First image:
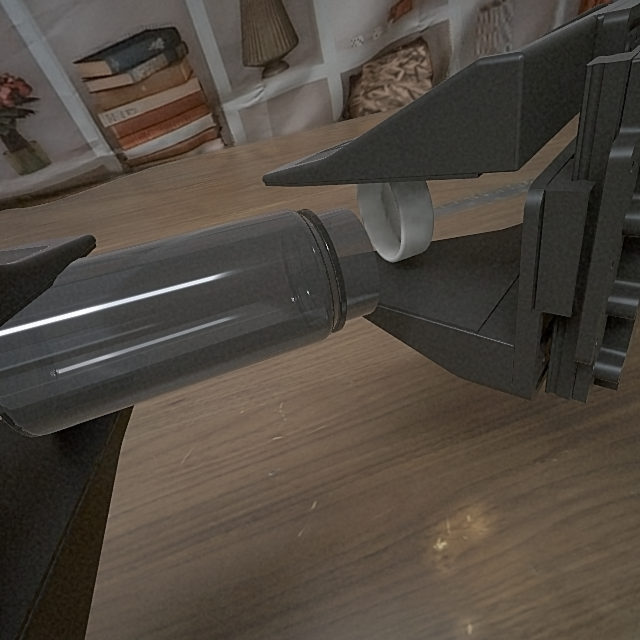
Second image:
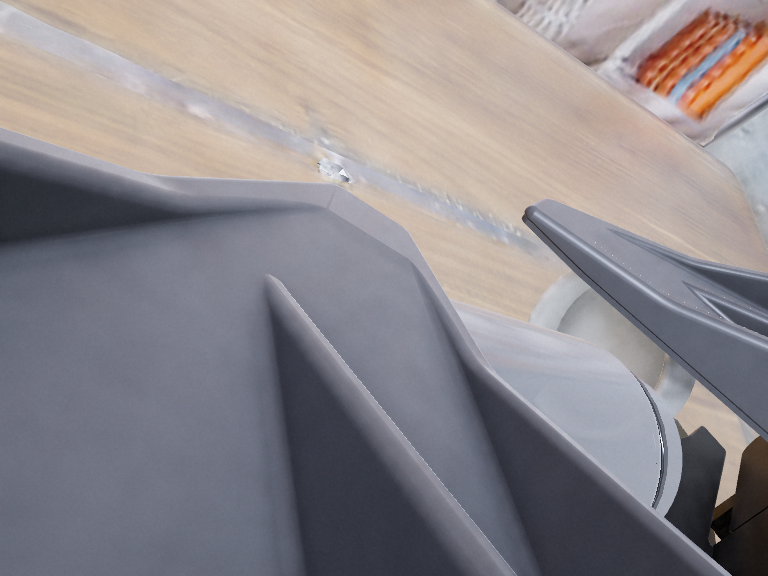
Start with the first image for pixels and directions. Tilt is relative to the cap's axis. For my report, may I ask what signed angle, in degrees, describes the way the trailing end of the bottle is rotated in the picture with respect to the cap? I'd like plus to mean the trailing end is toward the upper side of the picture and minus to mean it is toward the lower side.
+3°
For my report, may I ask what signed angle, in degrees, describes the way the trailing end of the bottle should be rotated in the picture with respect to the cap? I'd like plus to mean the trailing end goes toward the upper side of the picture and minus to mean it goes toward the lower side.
-3°
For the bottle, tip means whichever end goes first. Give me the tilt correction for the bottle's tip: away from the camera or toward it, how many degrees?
Toward the camera, 6°
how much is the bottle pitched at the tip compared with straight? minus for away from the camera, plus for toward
-6°
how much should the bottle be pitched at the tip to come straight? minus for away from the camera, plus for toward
+6°
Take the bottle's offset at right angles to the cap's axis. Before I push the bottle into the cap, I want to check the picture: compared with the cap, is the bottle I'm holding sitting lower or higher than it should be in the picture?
lower
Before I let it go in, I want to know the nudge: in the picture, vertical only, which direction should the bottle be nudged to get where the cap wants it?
Up
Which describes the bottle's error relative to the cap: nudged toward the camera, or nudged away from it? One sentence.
It's nudged toward the camera.
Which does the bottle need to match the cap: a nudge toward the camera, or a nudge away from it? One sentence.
It needs a nudge away from the camera.
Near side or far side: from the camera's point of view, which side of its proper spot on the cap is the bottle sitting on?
Near side
